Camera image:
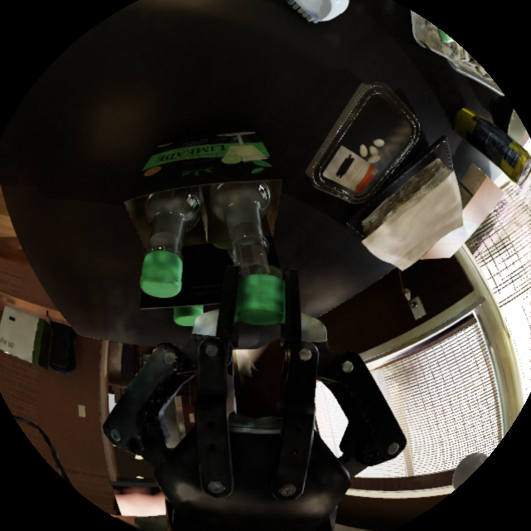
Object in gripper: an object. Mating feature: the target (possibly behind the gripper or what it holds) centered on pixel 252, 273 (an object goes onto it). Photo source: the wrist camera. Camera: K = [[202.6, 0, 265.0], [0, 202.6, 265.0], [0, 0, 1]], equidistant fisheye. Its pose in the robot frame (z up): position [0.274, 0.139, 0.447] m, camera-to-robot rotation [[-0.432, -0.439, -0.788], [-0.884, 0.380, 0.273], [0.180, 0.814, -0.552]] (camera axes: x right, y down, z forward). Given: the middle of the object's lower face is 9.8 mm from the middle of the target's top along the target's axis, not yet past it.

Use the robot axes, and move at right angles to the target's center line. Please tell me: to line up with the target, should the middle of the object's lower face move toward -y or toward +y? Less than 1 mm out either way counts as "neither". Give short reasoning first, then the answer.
Move to the right ≈ -3.5 mm, along [-0.39, -0.92, 0.00]
Move further from the camera ≈ 1.3 mm, along [-0.92, 0.39, 0.00]
y: -3.5 × -0.92 + 1.3 × 0.39 = 3.7 mm
Answer: +y

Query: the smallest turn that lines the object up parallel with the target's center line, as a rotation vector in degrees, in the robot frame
[11, -5, 0]

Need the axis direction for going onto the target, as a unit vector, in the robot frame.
[0.00, 0.00, -1.00]

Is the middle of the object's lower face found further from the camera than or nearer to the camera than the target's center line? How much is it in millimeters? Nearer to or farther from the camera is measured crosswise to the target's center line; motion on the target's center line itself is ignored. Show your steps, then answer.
Leading end at [261, 285], target at [252, 273]
Gap along the axis ≈ 9.8 mm
Pushed straight on, it lands at [258, 270]
Its miss has a component of 1.3 px nearer to the camera
Scale that way ≈ 0.94 px/mm
Offset = 1.3 / 0.94 = 1.4 mm
Answer: Nearer, 1.4 mm

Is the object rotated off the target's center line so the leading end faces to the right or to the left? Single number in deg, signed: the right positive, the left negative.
12

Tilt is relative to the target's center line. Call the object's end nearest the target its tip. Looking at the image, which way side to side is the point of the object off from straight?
Right
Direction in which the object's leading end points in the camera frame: [0.02, -0.83, 0.56]
